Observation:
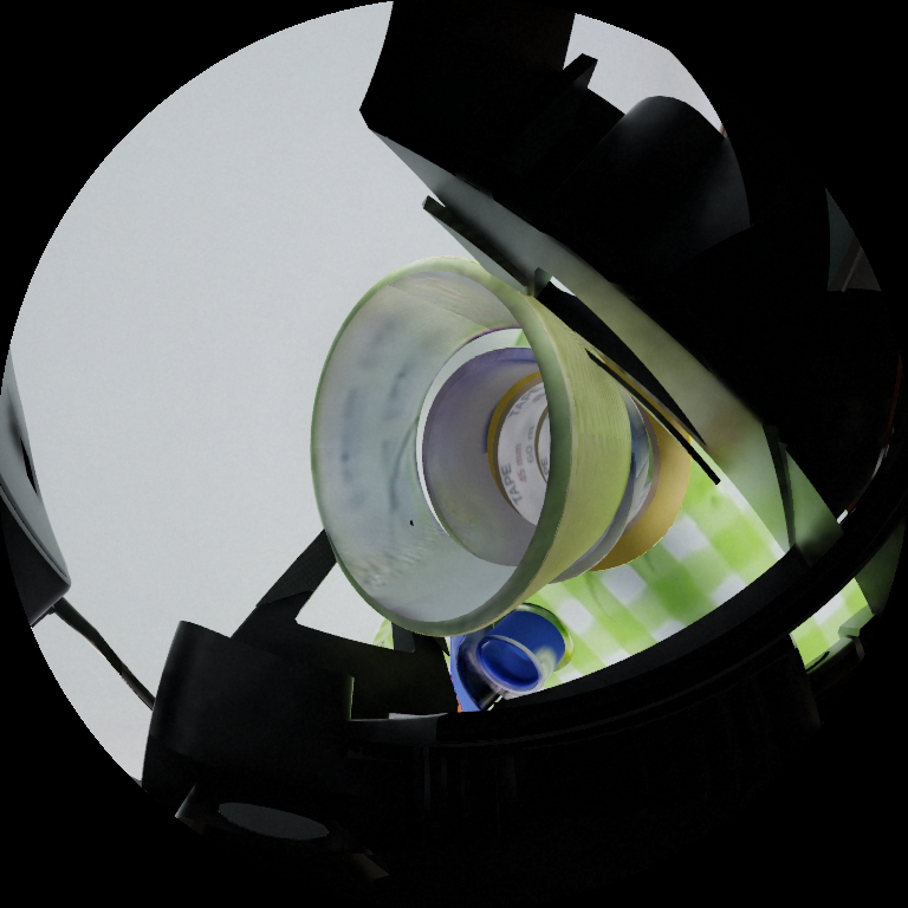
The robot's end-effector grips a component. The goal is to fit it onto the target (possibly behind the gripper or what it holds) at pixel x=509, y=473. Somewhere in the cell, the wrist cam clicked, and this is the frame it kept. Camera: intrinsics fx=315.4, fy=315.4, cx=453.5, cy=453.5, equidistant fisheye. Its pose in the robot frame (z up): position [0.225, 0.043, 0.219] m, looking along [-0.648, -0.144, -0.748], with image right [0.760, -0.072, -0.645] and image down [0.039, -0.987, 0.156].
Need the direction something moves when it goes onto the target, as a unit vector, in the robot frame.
[0.00, 0.00, -1.00]
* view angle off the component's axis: 34°

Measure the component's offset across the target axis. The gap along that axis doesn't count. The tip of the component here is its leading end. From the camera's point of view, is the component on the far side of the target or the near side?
The near side

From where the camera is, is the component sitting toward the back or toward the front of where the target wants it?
front
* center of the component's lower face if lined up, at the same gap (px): (497, 477)
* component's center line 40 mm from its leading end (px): (392, 445)

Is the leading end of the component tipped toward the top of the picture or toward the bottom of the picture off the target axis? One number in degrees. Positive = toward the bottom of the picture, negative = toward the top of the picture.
9

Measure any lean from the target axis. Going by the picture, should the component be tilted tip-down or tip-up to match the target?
tip-up
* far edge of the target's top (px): (427, 496)

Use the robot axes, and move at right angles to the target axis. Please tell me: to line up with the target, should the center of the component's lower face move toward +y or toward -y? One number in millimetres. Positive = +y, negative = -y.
-9.9

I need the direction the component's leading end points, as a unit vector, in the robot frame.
[0.03, -0.15, -0.99]
